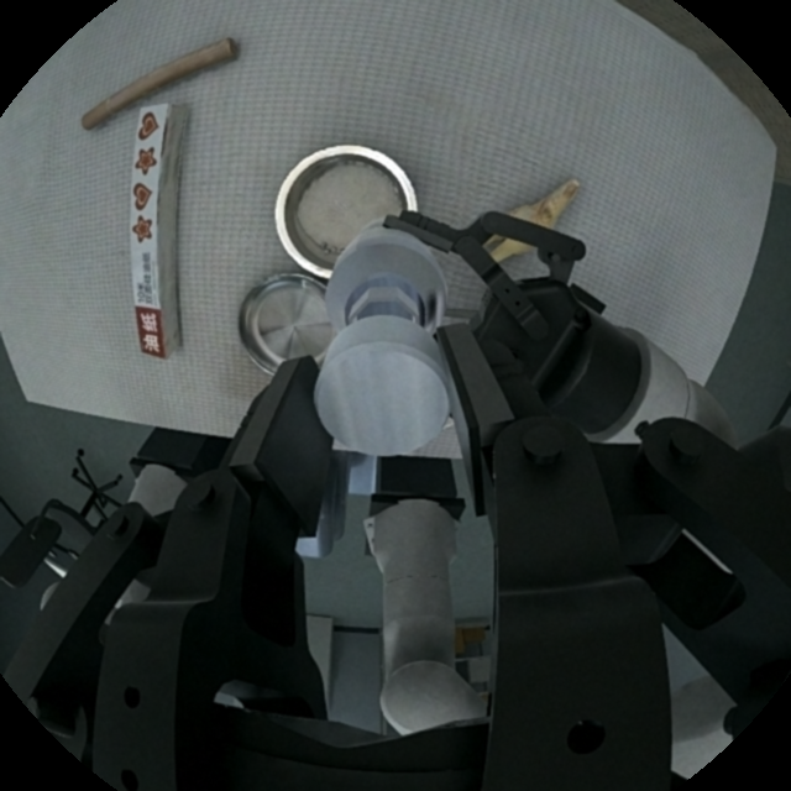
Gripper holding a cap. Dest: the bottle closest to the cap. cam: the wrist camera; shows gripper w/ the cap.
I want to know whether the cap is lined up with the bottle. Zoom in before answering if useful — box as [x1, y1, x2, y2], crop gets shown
[270, 250, 510, 490]
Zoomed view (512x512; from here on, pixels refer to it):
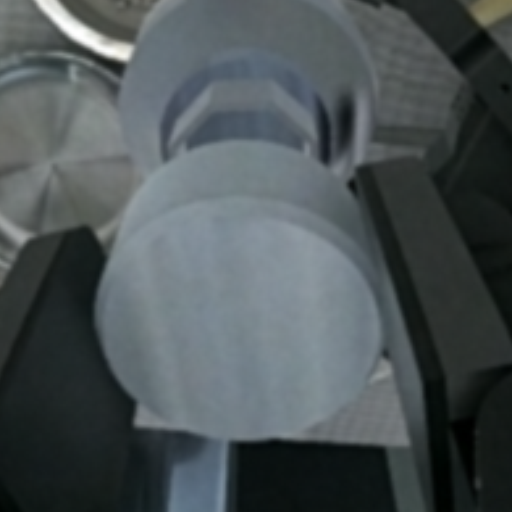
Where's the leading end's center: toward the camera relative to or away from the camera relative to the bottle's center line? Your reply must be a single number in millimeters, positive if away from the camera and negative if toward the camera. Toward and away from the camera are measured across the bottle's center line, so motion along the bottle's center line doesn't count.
-2
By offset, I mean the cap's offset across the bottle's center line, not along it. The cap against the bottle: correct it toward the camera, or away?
away
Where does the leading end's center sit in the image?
[244, 259]
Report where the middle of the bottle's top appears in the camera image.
[244, 173]
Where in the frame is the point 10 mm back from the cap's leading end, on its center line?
[242, 304]
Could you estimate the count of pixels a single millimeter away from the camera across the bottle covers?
5.6
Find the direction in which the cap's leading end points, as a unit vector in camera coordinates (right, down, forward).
[0.00, -0.56, 0.83]
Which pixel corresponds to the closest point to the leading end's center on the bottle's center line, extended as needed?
[241, 275]
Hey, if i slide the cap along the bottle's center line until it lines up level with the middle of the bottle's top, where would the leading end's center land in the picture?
[246, 160]
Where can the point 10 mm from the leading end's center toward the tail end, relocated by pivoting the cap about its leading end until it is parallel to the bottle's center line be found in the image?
[243, 305]
